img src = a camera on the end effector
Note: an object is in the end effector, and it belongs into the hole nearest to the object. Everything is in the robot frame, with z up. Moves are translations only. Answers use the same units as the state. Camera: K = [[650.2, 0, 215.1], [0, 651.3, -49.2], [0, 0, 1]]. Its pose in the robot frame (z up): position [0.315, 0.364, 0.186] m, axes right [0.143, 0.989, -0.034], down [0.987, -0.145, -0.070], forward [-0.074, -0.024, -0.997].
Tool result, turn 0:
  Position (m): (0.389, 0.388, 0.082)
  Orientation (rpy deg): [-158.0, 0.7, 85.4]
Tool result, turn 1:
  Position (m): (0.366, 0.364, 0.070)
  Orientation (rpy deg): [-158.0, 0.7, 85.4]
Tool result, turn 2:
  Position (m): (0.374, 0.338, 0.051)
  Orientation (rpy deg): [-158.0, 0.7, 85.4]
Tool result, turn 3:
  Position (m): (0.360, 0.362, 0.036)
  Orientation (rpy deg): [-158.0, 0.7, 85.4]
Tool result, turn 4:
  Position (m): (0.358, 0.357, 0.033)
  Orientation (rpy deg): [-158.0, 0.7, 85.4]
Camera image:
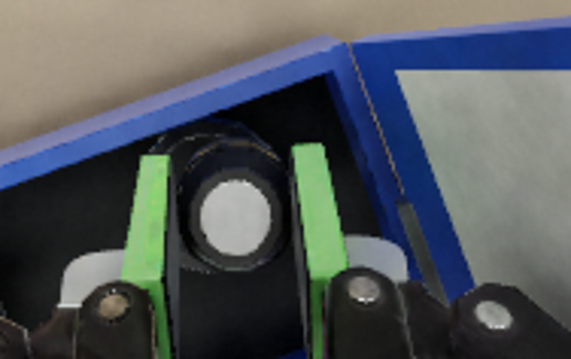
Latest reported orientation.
[-158.0, 0.7, 85.4]

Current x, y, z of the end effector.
(0.358, 0.357, 0.033)

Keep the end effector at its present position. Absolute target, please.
(0.358, 0.357, 0.033)
